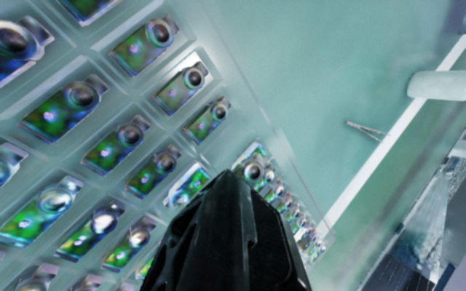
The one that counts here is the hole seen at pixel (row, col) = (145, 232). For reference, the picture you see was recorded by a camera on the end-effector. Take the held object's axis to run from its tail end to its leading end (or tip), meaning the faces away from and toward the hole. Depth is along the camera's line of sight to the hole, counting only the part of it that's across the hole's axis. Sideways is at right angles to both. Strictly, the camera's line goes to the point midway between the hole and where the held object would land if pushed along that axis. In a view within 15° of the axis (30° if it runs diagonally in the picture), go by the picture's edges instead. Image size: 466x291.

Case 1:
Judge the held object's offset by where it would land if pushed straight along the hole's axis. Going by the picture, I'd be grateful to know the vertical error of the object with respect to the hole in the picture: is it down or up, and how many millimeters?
Down, 13.3 mm

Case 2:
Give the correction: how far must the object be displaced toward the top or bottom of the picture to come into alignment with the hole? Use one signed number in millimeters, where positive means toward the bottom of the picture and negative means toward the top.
-13.3 mm

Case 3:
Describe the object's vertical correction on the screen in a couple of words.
Move it up

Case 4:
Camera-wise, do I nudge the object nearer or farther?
farther

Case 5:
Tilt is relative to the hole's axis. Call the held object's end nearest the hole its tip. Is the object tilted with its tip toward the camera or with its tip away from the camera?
It's tilted 21.0° with its tip away from the camera.
